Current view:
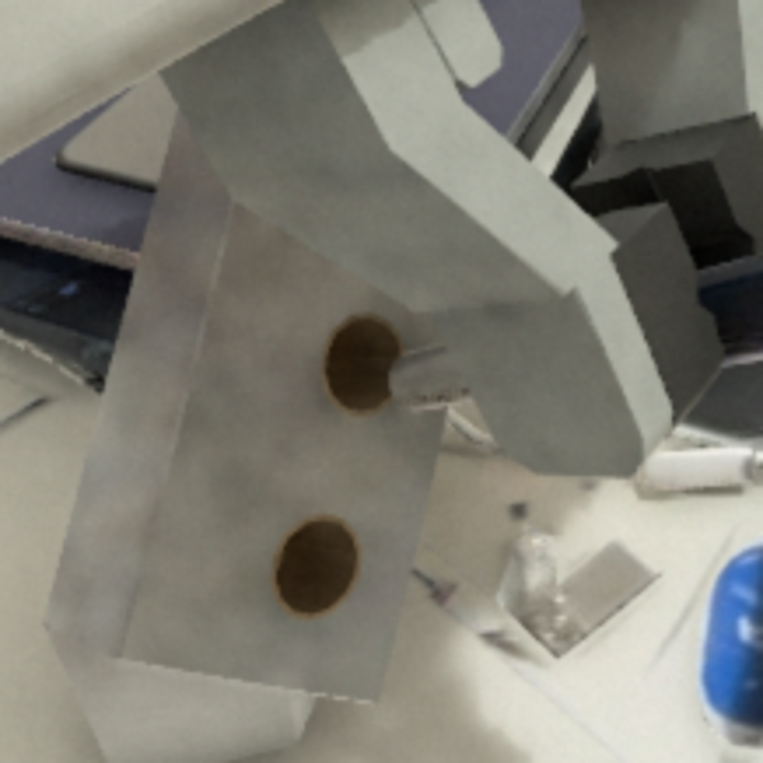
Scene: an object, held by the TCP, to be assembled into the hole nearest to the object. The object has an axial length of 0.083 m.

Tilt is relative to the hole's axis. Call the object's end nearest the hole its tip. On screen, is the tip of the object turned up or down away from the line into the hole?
down
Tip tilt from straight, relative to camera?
4° away from the camera.
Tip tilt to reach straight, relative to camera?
4° toward the camera.
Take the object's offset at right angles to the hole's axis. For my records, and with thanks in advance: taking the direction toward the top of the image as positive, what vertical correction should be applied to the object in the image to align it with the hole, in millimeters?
+2.3 mm
